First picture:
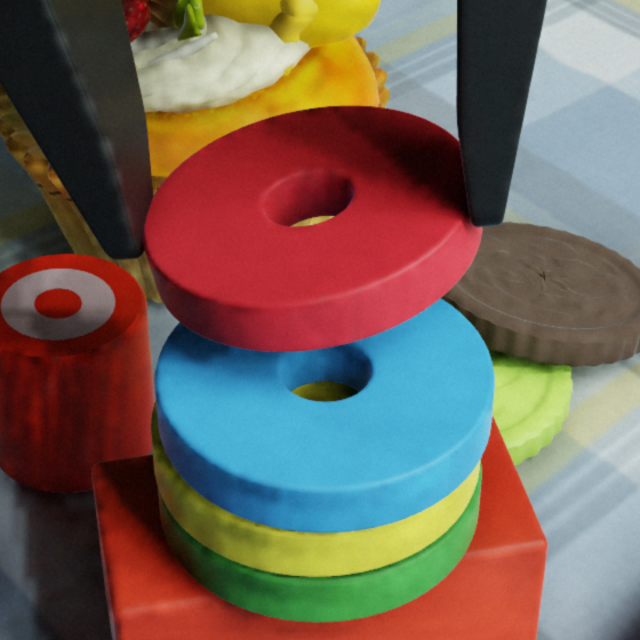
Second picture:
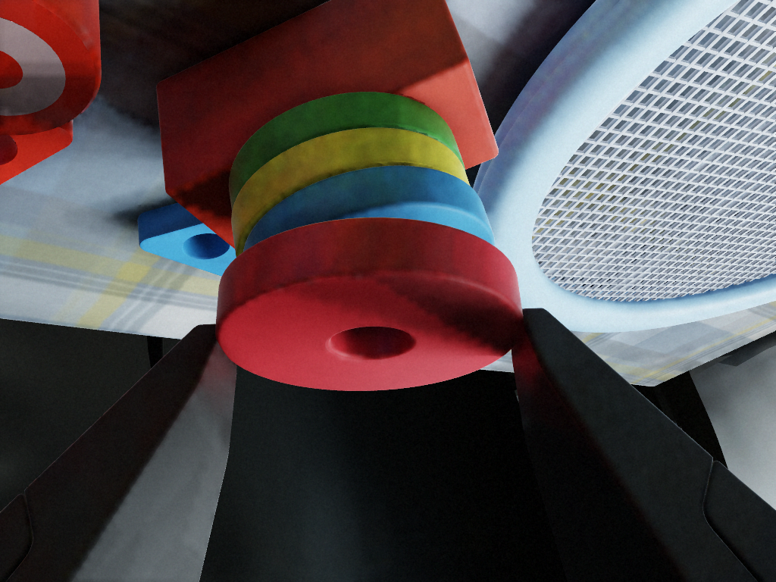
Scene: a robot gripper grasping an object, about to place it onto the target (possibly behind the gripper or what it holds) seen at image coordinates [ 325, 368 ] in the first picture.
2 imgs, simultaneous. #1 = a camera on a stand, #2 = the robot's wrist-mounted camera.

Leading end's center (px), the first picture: [318, 244]
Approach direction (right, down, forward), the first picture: [-0.02, 0.78, 0.62]
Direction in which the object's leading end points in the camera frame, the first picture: [0.17, 0.77, 0.62]
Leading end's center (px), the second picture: [369, 295]
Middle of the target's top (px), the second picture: [375, 281]
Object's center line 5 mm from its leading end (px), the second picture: [370, 326]
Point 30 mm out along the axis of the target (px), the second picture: [416, 447]
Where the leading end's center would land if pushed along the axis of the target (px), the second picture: [356, 243]
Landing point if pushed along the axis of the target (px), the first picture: [318, 301]

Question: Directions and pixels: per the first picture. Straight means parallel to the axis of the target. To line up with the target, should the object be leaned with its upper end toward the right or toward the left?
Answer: Its upper end should be leaned toward the right.

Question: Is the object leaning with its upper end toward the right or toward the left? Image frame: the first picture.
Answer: Its upper end is leaning toward the left.

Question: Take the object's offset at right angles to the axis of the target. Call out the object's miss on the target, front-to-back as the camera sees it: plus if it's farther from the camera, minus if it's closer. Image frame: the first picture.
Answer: +13.9 mm

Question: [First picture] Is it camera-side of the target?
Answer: No.

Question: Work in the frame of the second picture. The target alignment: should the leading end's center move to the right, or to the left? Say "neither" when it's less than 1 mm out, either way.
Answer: Right

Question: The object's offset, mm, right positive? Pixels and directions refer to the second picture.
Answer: -1.5 mm
